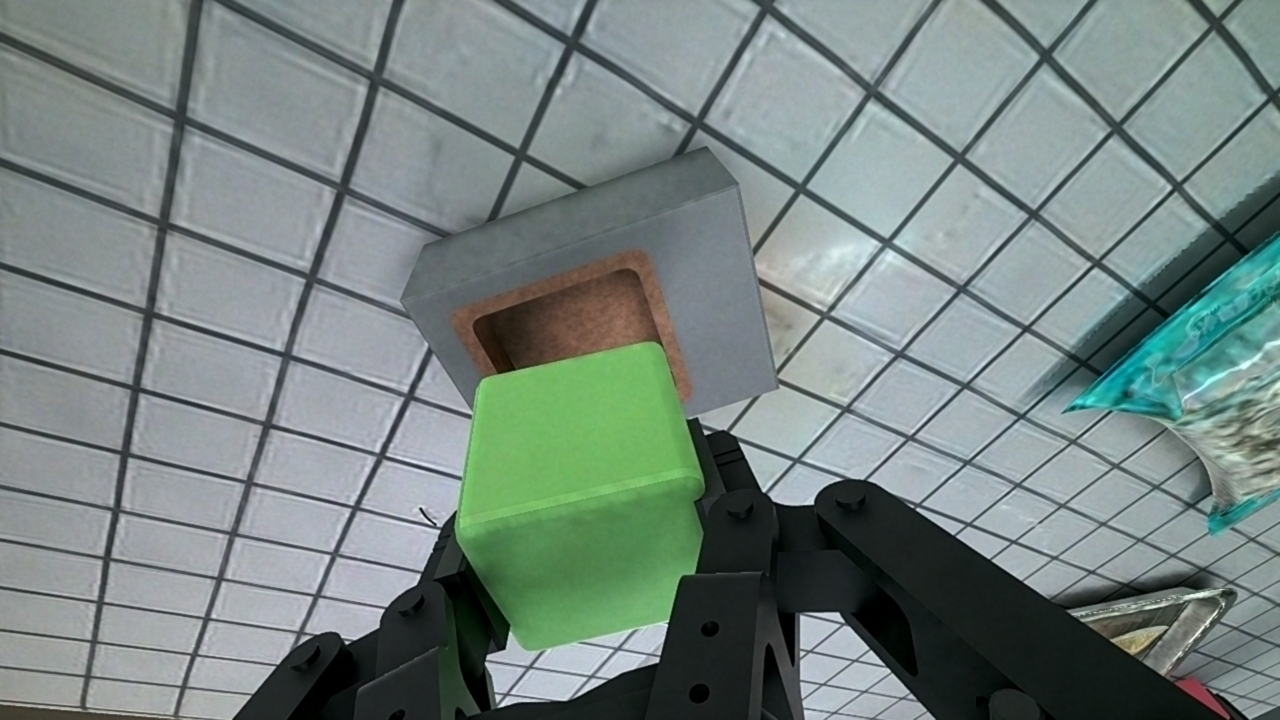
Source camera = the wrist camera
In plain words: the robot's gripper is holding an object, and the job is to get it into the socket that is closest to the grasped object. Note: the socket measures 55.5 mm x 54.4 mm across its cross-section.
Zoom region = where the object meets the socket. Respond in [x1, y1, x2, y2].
[370, 130, 900, 660]
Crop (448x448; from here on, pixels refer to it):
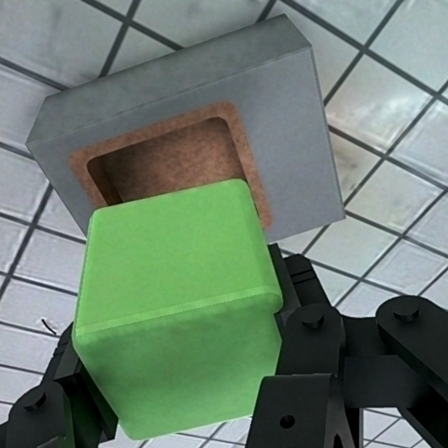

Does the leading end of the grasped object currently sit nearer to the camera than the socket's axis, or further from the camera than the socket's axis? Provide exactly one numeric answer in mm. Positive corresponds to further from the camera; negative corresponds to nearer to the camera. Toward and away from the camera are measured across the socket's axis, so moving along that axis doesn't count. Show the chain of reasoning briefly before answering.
Leading end at [184, 246], socket at [178, 194]
Gap along the axis ≈ 34.8 mm
Pushed straight in, it lands at [179, 188]
Its miss has a component of 5.1 px nearer to the camera
Scale that way ≈ 2.06 px/mm
Offset = 5.1 / 2.06 = 2.5 mm
So: -2.5

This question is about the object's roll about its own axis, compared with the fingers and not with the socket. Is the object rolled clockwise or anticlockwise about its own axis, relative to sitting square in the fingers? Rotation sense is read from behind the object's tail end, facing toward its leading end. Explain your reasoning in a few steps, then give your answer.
Across its leading end, its midline runs from [114, 262] to [253, 231]
Square in the fingers, that would run from [117, 267] to [252, 225]
So it's rolled about 6° clockwise
So: clockwise

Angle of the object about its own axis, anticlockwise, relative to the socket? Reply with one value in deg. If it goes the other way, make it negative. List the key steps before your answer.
Across its leading end, its midline runs from [114, 262] to [253, 231]
Matched to the socket, that would run from [117, 268] to [252, 224]
So it's rolled about 7° clockwise
So: -7

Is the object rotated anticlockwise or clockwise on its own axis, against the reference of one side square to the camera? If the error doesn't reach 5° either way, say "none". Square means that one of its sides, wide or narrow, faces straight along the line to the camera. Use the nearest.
anticlockwise

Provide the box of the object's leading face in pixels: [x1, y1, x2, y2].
[90, 174, 262, 308]

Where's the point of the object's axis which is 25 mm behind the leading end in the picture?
[189, 302]

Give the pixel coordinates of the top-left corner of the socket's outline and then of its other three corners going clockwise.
[82, 161], [224, 113], [261, 222], [140, 261]

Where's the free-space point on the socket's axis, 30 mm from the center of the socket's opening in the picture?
[182, 243]

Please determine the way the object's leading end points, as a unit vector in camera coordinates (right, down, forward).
[-0.14, -0.57, 0.81]

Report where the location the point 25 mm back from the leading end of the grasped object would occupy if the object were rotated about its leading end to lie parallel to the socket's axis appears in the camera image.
[189, 302]
